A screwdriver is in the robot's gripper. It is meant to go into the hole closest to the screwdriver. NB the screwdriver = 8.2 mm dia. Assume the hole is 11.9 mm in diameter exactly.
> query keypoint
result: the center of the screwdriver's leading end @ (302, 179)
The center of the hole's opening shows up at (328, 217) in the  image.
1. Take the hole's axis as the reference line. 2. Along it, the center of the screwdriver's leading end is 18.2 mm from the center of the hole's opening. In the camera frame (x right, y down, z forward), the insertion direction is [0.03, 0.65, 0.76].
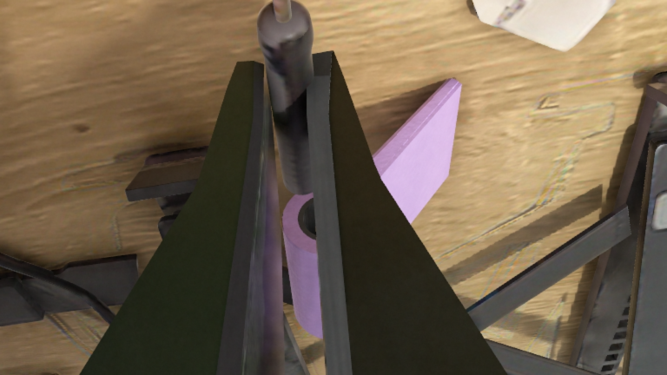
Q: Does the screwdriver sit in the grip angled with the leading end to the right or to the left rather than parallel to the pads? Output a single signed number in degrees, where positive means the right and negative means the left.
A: -0.1
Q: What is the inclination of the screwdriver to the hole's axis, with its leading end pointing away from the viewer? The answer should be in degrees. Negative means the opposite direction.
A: 18.9
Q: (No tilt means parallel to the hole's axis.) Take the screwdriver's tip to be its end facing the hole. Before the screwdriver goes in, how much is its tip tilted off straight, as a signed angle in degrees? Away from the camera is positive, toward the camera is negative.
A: +18.9°
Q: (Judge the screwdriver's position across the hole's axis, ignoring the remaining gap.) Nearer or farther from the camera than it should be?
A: nearer
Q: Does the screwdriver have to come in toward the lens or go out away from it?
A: out
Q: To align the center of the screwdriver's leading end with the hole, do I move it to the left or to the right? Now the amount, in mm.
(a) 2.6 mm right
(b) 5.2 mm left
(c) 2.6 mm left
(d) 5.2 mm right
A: d
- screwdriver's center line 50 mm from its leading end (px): (287, 48)
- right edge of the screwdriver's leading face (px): (321, 177)
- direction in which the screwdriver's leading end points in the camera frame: [0.00, 0.37, 0.93]
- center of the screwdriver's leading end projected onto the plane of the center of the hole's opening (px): (307, 230)
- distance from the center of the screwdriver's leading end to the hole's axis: 6.2 mm
